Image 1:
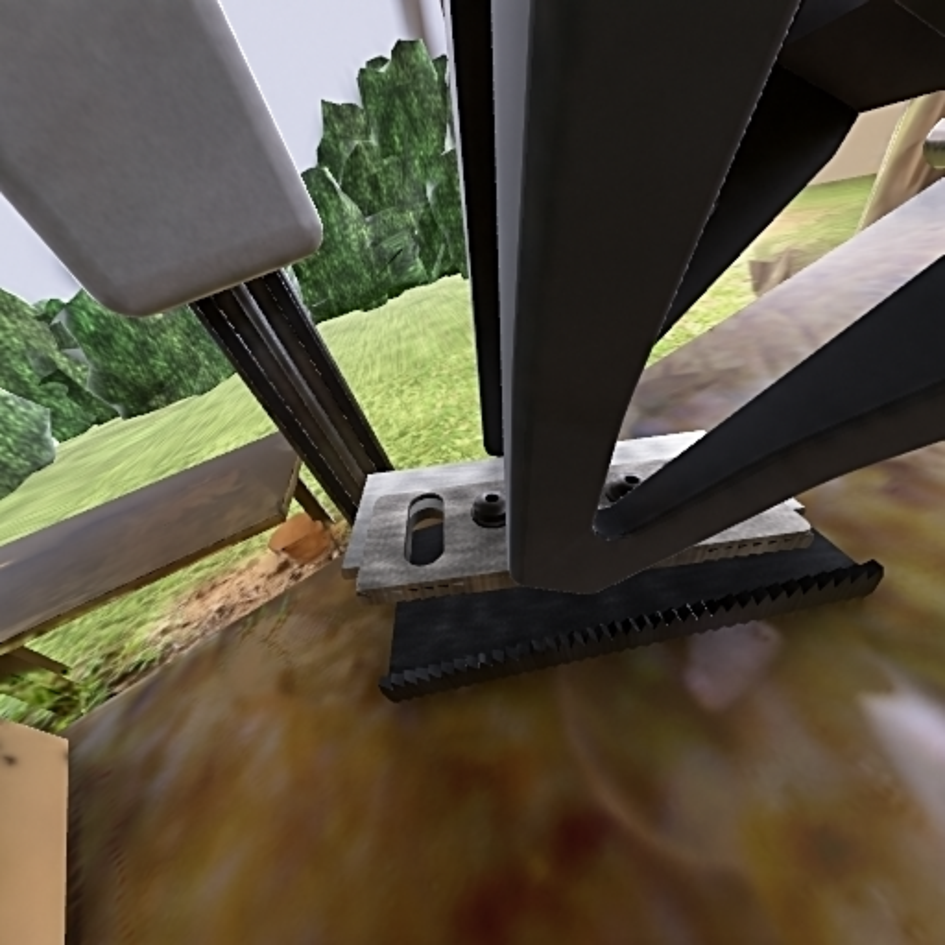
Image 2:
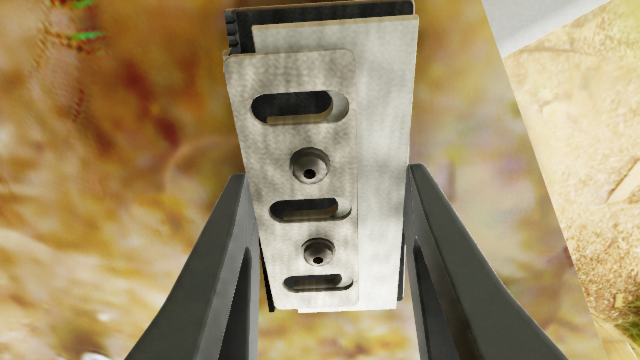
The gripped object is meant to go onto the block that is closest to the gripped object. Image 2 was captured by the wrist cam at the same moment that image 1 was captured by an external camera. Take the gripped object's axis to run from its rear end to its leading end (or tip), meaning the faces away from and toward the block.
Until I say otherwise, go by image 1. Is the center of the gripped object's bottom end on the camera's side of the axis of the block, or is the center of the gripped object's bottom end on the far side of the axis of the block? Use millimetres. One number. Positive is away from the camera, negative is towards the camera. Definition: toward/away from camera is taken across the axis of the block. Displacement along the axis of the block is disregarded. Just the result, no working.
0
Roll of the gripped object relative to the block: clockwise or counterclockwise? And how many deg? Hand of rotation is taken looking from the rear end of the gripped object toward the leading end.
1 degree clockwise
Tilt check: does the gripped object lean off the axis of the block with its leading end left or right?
left
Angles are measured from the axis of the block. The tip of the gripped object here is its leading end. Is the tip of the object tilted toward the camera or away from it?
toward
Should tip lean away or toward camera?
away
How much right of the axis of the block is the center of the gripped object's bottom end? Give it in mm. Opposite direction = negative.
-2
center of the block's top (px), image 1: (574, 549)
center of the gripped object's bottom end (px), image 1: (555, 508)
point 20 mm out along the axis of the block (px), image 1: (561, 483)
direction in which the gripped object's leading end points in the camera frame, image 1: [0.10, 0.81, 0.58]
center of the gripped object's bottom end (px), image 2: (329, 197)
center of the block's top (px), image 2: (329, 180)
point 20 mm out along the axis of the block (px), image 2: (329, 218)
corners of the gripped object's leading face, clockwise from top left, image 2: (219, 26), (416, 13), (395, 300), (277, 305)
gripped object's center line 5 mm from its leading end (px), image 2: (329, 211)
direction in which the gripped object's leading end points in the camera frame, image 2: [0.00, -0.60, 0.80]
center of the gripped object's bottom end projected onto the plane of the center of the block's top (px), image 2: (329, 173)
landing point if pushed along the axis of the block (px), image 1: (565, 551)
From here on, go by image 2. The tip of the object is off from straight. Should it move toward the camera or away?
away
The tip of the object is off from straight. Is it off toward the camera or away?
toward
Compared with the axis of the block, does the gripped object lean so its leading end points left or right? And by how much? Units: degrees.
1 degree left
